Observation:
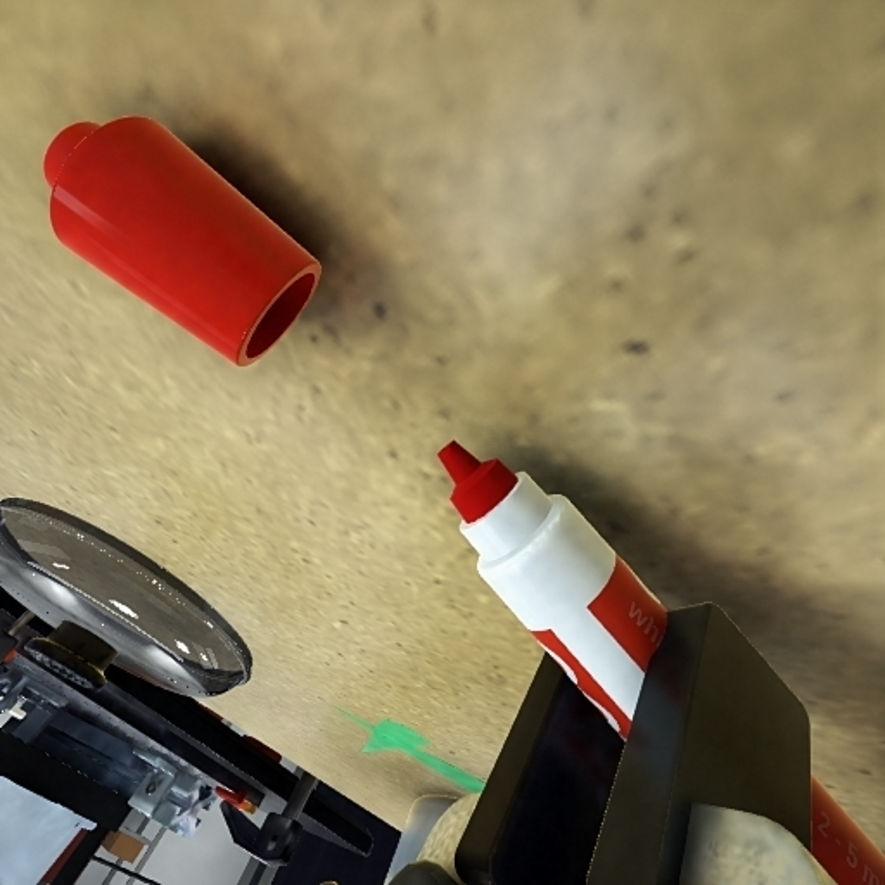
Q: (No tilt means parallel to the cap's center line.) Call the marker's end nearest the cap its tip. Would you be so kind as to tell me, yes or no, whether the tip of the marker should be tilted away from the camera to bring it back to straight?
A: No
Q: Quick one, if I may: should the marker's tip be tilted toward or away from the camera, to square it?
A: Toward
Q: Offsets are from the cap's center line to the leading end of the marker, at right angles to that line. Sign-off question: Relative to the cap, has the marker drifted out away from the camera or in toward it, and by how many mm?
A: Out away from the camera, 3 mm
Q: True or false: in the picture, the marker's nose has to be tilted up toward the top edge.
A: False
